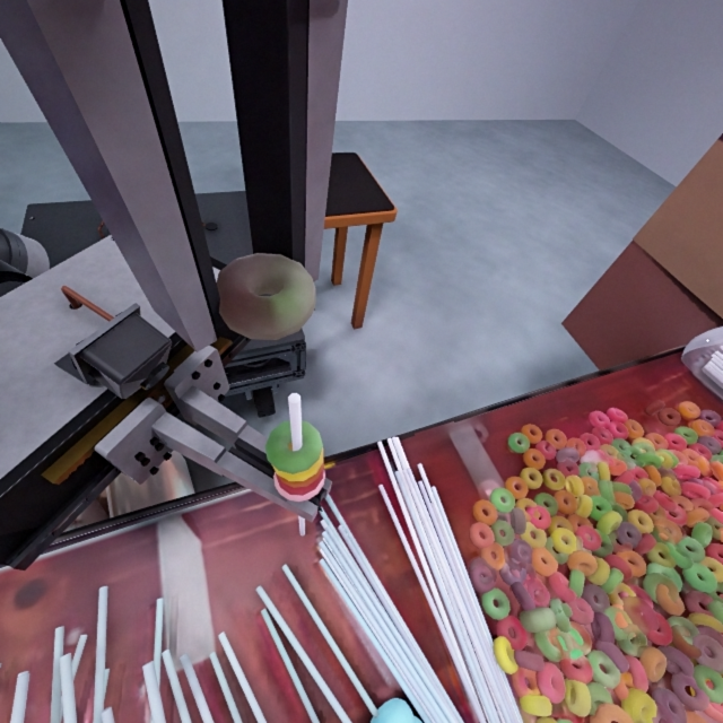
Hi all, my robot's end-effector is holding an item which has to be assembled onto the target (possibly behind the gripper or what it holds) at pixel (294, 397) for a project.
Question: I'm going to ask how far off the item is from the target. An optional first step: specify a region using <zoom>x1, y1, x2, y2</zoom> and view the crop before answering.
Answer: <zoom>160, 220, 380, 440</zoom>
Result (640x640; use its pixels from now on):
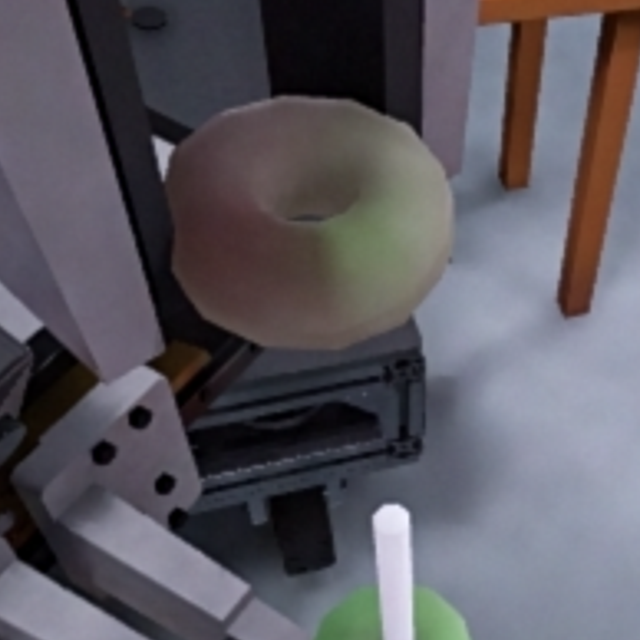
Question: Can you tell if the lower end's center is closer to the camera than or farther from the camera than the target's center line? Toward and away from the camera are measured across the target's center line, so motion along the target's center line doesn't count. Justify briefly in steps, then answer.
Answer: Lower end at (313, 261), target at (391, 517)
Gap along the axis ≈ 29.1 mm
Pushed straight on, it lands at (338, 492)
Its miss has a component of 29.3 px farther from the camera
Scale that way ≈ 9.8 px/mm
Offset = 29.3 / 9.8 = 3.0 mm
=> farther
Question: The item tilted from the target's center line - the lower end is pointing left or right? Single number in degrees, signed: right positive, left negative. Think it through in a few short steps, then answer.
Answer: Lower end at (313, 261)
10 mm back along its center line: (302, 141)
If it were straight, that would be at (300, 141)
The difference has a component of 1.7 px right
At about 17.74 px/mm, that's 1.7 / 17.74 = 0.1 mm
Its upper end leans asin(0.1 / 10) = 1° that way, so its lower end points left
=> -1
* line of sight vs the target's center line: 30°
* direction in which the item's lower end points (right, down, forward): [-0.14, 0.59, 0.80]
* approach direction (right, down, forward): [-0.13, 0.58, 0.80]
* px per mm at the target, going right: 11.7
